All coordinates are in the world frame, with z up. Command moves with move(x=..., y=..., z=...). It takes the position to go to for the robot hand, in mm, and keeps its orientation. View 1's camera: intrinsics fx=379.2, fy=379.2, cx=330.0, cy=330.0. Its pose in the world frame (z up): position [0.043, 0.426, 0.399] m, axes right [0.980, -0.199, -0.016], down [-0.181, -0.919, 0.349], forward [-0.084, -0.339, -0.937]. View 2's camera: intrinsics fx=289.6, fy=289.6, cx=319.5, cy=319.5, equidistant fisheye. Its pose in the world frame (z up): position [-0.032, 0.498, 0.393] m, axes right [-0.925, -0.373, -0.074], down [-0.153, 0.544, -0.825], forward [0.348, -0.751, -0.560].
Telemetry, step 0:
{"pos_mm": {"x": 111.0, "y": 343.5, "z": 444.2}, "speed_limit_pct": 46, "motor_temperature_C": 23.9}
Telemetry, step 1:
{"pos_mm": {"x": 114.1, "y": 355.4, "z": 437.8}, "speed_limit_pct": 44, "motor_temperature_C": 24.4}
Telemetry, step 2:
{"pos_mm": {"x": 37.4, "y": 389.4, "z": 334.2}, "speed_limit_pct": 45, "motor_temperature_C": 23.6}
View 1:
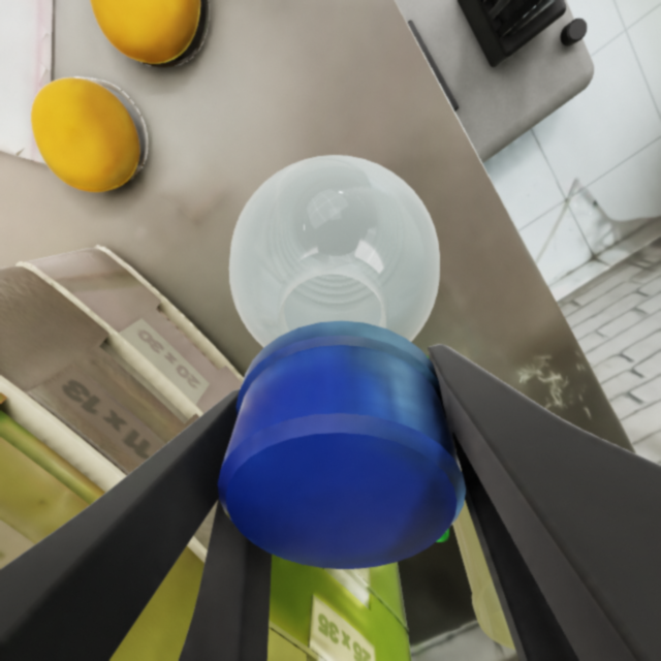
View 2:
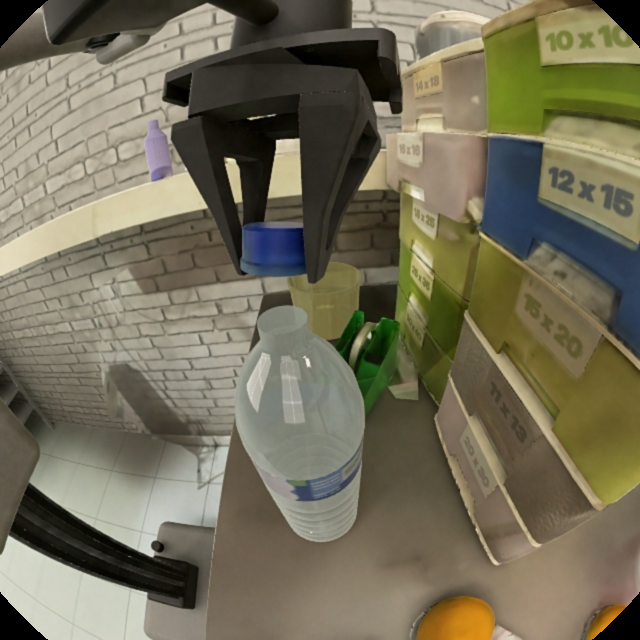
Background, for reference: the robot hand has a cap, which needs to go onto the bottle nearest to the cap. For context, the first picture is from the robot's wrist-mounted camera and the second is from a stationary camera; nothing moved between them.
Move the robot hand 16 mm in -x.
move(x=21.4, y=389.4, z=334.2)
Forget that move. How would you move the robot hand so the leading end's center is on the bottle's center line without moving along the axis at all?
move(x=36.5, y=394.7, z=334.2)
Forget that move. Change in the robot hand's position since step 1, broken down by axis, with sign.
{"x": -76.7, "y": 34.0, "z": -103.6}
